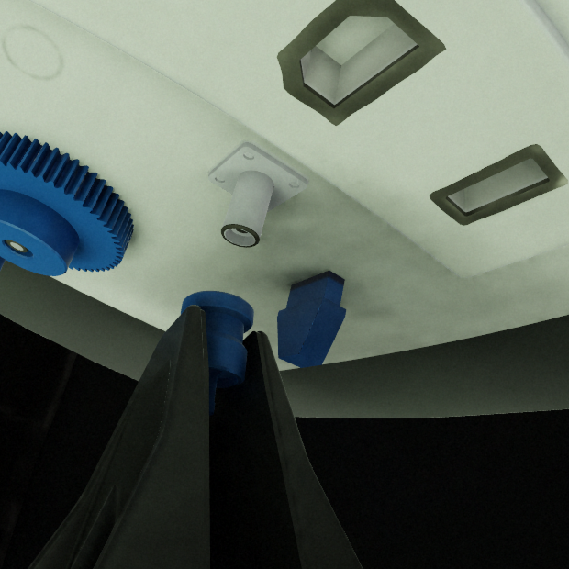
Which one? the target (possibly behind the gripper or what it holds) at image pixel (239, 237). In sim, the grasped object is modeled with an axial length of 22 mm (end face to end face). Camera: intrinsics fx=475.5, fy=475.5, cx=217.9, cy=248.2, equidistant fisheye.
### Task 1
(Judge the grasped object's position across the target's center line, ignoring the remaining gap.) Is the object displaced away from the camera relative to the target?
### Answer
Yes
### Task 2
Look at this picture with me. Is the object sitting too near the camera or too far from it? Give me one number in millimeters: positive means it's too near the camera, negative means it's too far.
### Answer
-3.8 mm
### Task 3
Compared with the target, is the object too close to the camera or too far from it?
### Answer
Too far
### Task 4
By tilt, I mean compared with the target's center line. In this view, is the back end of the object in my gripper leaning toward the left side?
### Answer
No
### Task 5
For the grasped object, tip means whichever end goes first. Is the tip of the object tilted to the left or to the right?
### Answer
The tip is tilted to the left.
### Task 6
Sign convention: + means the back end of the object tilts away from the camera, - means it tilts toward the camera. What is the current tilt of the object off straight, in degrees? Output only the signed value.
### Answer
-6
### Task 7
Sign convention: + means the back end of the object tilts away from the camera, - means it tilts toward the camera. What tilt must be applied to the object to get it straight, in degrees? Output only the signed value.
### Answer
+6
